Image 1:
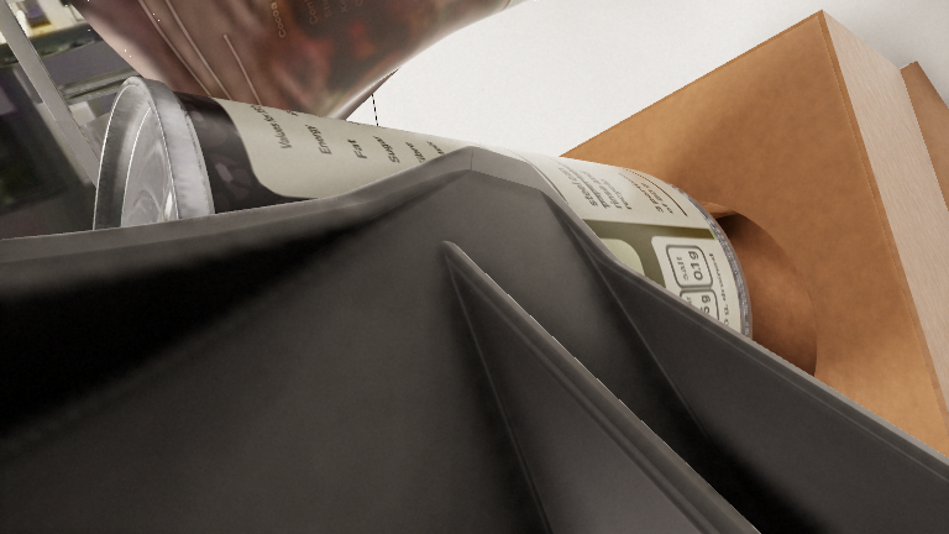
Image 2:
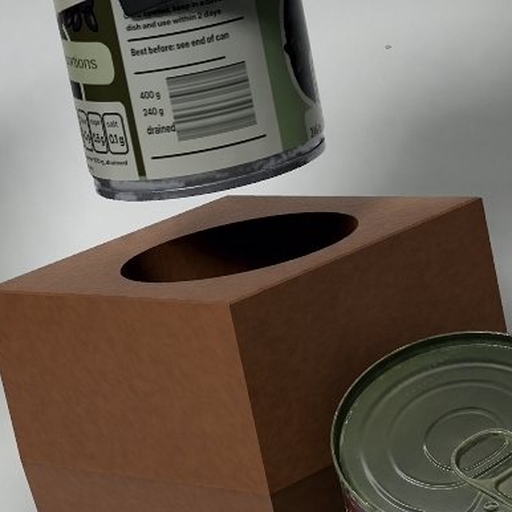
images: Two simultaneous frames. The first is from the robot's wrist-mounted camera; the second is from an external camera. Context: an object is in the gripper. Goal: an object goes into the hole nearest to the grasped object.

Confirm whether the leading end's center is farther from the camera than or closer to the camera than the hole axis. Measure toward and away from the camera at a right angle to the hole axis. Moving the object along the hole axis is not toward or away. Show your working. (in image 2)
Image 2: leading end at (210,167), hole at (239,246)
Image 1: leading end at (611,316), hole at (671,334)
Let g be the gap along the axis, d the offset away from image 2's camera, and s the offset to the right in image 2
s ≈ -3.5 mm
In image 2 it looks 25.3 mm out along the axis: 0.98 g + 0.21 d = 25.3
In image 1 it looks -5.5 mm across the axis (down is positive): -0.83 d + 0.56 s = -5.5
Solving: g = 24.9 mm, d = 4.3 mm
Answer: Farther
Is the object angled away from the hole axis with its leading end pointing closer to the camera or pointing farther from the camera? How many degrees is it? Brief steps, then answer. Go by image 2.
If it were straight, the object would be seen about 80° from end-on
It's seen about 78° from end-on
Its tail end leans 80 - 78 = 2° closer to the camera, so its leading end points farther from the camera
Answer: Farther, 2°
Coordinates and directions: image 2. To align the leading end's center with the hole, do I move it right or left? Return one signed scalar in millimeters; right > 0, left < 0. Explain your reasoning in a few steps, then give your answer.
Leading end at (210,167), hole at (239,246)
Gap along the axis ≈ 25.0 mm
Pushed straight in, it lands at (227,245)
Its miss has a component of 11.4 px left
Scale that way ≈ 3.26 px/mm
Offset = 11.4 / 3.26 = 3.5 mm
Answer: 3.5
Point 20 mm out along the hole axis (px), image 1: (627,336)
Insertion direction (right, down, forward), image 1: [0.78, 0.04, 0.63]
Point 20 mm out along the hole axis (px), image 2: (225,183)
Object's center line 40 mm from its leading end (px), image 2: (185,39)
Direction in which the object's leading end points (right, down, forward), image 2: [0.19, 0.95, 0.27]
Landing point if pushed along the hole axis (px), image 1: (667,314)
